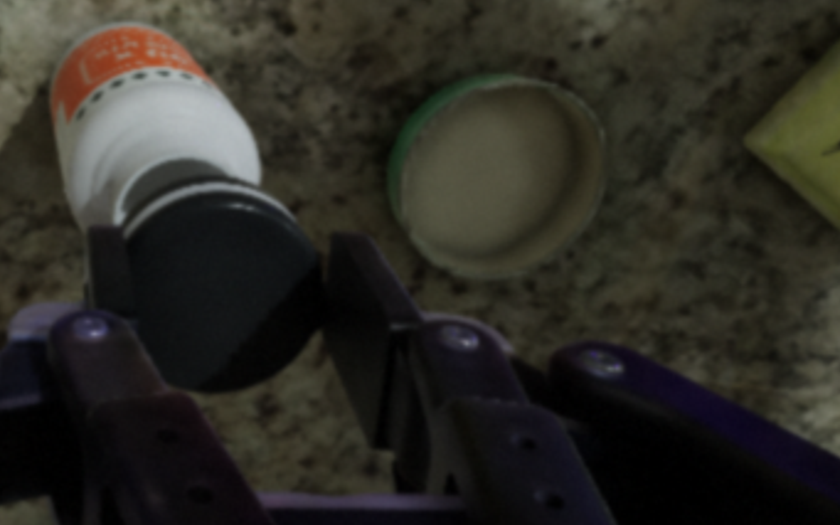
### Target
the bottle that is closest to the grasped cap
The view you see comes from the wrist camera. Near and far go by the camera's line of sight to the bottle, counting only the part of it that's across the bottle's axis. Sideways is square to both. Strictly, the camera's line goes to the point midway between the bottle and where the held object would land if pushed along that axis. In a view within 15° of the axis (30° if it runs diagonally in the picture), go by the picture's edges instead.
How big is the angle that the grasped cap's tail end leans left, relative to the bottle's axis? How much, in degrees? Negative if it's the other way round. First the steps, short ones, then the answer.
Leading end at [205, 269]
10 mm back along its center line: [215, 291]
If it were straight, that would be at [217, 294]
The difference has a component of 0.7 px left
At about 5.29 px/mm, that's 0.7 / 5.29 = 0.1 mm
Its tail end leans asin(0.1 / 10) = 1° that way, so its leading end points right
So: 1

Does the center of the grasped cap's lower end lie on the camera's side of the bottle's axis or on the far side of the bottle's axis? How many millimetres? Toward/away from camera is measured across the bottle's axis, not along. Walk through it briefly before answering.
Leading end at [205, 269], bottle at [182, 217]
Gap along the axis ≈ 28.8 mm
Pushed straight on, it lands at [178, 211]
Its miss has a component of 7.4 px towards the camera
Scale that way ≈ 3.93 px/mm
Offset = 7.4 / 3.93 = 1.9 mm
So: camera's side, 1.9 mm

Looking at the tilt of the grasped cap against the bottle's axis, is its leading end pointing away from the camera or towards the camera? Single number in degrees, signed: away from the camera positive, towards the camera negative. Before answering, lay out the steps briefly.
Leading end at [205, 269]
10 mm back along its center line: [215, 291]
If it were straight, that would be at [217, 294]
The difference has a component of 3.2 px towards the camera
At about 4.65 px/mm, that's 3.2 / 4.65 = 0.7 mm
Its tail end leans asin(0.7 / 10) = 4° that way, so its leading end points away from the camera
So: 4
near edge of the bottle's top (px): [154, 159]
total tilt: 4°
